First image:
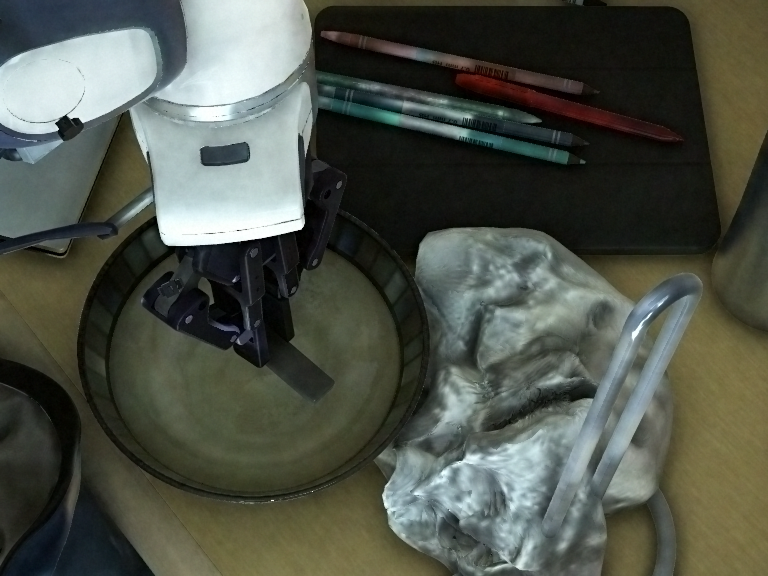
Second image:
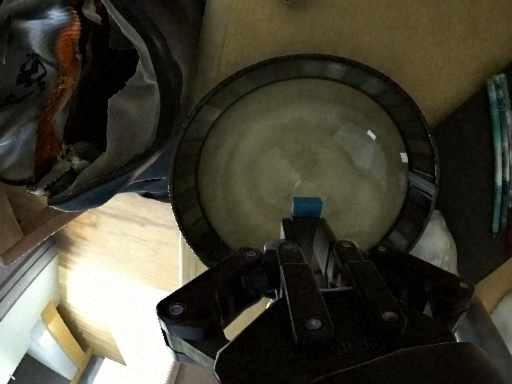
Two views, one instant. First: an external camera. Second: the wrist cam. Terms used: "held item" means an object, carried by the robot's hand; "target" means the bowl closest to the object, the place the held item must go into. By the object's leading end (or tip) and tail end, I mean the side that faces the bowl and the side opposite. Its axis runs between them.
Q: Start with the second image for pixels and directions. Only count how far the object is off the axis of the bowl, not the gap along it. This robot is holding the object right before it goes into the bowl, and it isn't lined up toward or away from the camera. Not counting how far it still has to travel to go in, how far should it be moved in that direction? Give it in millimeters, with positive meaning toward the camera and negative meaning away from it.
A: +19.4 mm
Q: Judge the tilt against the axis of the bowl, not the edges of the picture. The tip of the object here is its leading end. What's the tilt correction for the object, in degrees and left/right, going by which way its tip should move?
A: 3° right
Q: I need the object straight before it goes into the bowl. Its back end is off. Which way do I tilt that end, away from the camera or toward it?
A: Toward the camera.
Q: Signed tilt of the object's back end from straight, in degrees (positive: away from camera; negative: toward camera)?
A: +4°
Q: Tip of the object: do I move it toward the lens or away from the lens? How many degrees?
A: Away from the lens, 4°
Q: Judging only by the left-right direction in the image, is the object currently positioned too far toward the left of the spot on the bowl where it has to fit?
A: Yes
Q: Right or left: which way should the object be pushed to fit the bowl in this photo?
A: It should be pushed to the right.
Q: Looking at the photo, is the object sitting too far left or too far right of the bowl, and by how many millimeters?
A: Too far left, 7.5 mm
